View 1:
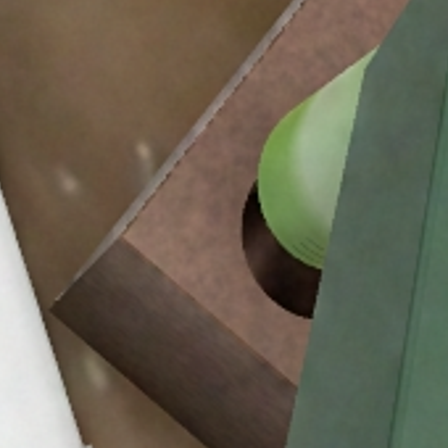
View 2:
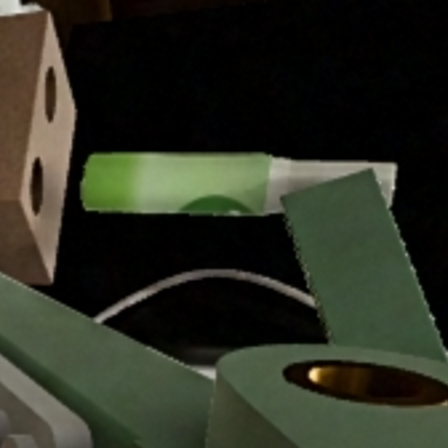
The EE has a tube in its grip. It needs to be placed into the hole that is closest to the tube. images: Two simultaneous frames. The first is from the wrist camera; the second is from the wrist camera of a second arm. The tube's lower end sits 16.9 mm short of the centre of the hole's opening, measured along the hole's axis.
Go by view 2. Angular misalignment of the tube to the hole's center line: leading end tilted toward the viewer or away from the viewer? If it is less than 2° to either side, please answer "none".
none
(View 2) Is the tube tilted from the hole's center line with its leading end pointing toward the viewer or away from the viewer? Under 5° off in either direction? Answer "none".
none
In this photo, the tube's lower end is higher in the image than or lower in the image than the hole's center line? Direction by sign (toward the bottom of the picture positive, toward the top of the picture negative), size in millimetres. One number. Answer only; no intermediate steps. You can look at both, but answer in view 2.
-0.8
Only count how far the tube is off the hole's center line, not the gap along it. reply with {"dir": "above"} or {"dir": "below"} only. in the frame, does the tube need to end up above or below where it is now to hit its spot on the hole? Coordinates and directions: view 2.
{"dir": "below"}
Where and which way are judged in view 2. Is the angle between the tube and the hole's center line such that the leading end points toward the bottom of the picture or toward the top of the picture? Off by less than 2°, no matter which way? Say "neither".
up
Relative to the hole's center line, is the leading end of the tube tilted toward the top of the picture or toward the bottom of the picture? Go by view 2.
up
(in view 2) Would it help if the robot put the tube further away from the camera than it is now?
Yes
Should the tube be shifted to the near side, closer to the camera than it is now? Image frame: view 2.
No
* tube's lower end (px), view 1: (335, 185)
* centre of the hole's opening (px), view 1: (325, 230)
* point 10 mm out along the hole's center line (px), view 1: (351, 212)
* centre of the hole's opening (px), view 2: (36, 186)
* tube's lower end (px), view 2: (86, 182)
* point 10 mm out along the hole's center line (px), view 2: (67, 185)
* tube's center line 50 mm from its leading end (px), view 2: (258, 186)
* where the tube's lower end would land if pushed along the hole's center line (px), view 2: (34, 184)
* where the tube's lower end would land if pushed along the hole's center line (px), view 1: (292, 218)
